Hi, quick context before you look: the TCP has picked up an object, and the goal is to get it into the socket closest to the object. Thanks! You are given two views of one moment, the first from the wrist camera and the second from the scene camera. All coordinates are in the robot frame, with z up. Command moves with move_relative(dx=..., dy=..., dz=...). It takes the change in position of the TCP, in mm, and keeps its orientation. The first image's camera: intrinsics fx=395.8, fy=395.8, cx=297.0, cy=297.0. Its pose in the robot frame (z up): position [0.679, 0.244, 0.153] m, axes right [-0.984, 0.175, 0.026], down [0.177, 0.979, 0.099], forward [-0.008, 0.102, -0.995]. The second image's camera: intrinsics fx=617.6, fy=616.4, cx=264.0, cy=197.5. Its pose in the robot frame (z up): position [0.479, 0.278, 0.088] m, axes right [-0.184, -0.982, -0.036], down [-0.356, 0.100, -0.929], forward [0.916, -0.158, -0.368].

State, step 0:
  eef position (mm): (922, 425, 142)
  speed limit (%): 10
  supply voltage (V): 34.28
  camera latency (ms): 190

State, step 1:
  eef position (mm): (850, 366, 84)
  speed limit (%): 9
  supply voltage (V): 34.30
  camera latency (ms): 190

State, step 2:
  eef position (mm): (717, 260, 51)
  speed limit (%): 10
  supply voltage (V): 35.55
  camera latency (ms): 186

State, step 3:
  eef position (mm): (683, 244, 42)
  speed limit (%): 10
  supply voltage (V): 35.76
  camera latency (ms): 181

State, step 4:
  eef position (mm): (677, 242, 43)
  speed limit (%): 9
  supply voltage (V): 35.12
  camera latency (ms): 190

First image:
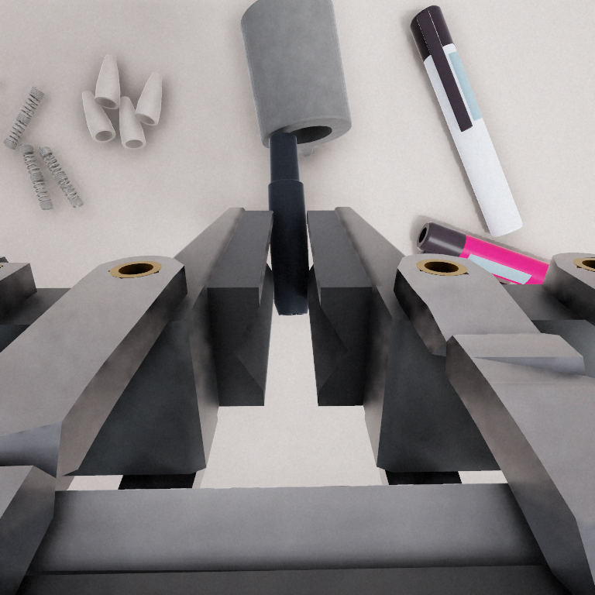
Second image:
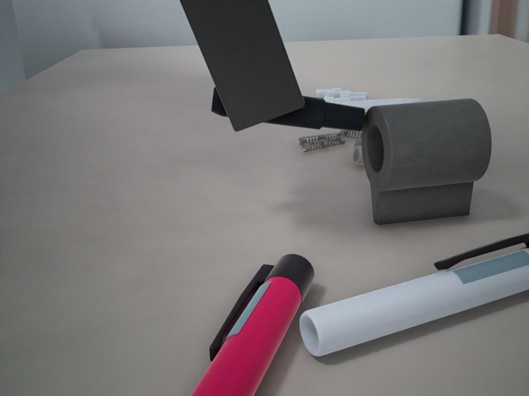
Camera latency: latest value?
190 ms
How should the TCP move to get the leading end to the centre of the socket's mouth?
move_relative(dx=-8, dy=-2, dz=-8)
